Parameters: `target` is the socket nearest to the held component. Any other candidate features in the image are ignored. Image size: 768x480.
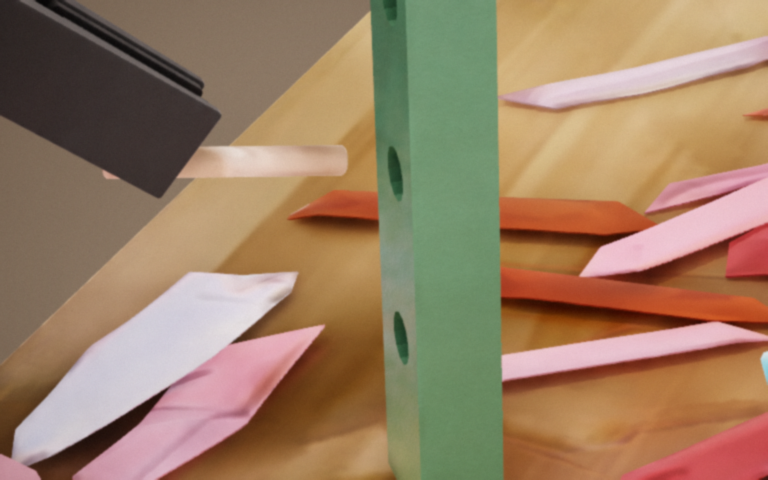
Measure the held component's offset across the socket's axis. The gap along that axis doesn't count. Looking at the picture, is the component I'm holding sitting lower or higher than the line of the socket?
higher

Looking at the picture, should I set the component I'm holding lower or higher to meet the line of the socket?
lower

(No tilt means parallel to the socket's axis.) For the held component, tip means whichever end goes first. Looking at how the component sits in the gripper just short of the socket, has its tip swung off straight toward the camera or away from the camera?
Its tip has swung 3° away from the camera.

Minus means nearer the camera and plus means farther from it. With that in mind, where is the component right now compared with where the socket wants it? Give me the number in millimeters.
-2.8 mm

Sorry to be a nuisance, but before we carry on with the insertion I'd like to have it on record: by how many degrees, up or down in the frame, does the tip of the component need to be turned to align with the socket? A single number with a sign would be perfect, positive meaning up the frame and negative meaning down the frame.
+8°
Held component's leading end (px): [344, 160]
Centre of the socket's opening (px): [395, 173]
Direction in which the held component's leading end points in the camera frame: [0.96, -0.02, 0.27]
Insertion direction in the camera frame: [0.96, -0.16, 0.22]
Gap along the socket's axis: 11.7 mm
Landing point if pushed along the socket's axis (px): [394, 152]
